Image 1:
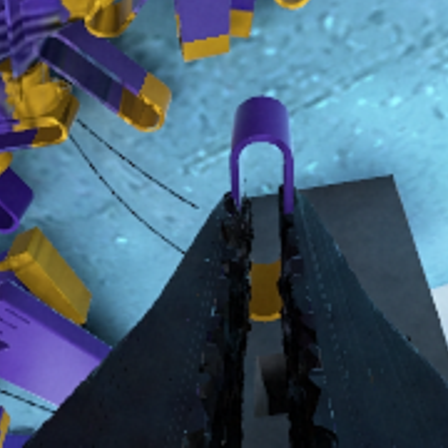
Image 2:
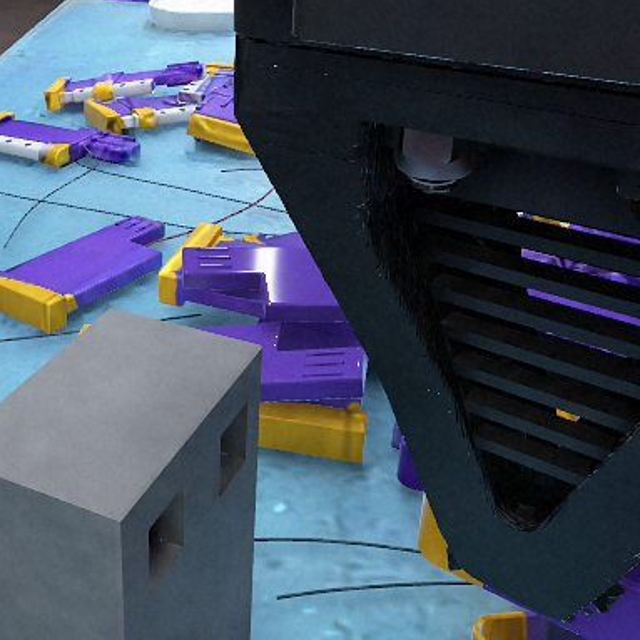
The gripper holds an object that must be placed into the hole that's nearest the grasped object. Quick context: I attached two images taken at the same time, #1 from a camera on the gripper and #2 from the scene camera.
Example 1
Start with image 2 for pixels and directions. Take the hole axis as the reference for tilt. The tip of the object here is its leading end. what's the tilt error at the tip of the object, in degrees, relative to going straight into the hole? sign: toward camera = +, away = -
-7.9°
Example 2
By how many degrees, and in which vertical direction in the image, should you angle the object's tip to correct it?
7.1° down
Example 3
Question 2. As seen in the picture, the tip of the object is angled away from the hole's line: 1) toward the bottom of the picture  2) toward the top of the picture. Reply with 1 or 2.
2
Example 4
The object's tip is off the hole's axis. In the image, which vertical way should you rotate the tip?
Down
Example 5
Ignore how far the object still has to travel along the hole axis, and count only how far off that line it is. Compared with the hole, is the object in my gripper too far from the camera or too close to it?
It's too close to the camera.
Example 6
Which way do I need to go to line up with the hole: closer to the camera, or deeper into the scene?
Deeper into the scene.
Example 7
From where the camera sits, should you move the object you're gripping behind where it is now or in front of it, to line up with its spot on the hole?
Behind
